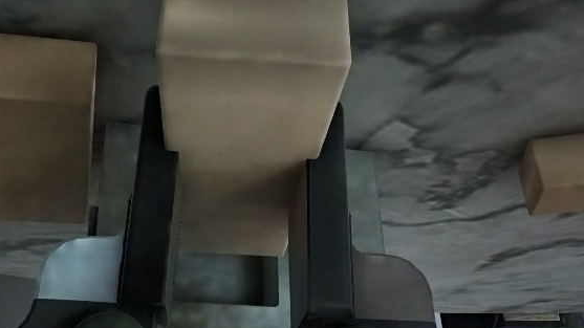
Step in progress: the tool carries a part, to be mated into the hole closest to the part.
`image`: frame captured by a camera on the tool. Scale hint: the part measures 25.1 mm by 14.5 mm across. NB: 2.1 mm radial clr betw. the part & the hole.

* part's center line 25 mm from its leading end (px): (235, 178)
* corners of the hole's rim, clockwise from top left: (160, 220), (277, 230), (279, 307), (154, 299)
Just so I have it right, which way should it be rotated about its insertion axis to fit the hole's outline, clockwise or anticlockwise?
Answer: Anticlockwise
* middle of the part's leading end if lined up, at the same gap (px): (225, 255)
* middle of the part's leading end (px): (230, 224)
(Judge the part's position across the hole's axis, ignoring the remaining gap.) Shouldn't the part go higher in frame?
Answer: No
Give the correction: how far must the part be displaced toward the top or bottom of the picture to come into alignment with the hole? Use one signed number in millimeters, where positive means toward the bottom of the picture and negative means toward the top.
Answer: +7.3 mm
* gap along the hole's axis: 7.0 mm
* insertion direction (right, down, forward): [-0.23, 0.47, 0.85]
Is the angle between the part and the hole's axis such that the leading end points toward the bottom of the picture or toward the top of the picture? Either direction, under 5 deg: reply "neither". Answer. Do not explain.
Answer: neither
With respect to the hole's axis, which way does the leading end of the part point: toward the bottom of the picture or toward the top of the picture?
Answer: down
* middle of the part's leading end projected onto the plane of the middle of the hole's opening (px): (223, 233)
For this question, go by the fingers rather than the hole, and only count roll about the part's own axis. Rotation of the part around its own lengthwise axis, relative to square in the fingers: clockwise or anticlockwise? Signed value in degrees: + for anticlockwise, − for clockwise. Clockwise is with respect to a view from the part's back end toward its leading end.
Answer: 0
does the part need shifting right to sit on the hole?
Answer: no
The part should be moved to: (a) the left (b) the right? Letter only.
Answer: a
